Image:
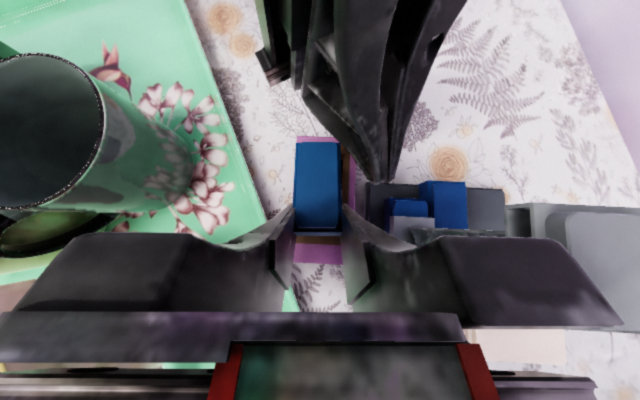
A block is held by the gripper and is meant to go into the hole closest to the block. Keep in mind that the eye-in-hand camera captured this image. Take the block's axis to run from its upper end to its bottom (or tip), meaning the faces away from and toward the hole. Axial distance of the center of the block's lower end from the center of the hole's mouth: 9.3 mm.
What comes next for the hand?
Swing the block's upper end 10.3° down in the image, pivoting on its bottom. Twist it 2.3° clockwise, as seen from its upper end. Move the block 3.4 mm right and 2.1 mm up in the image. Then slide it straight in.
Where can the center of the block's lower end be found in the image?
(318, 193)
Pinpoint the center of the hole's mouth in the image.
(322, 192)
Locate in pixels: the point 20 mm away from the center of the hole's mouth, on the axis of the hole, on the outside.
(322, 188)
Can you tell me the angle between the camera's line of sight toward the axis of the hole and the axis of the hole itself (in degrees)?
8.7°
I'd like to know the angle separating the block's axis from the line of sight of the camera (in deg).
18.8°
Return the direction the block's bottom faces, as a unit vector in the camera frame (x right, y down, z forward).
[0.02, 0.29, 0.96]
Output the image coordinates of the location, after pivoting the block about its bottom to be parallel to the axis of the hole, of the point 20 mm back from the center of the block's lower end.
(317, 189)
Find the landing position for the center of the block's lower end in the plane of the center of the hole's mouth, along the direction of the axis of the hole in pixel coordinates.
(318, 195)
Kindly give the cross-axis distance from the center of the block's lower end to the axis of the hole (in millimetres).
4.0 mm
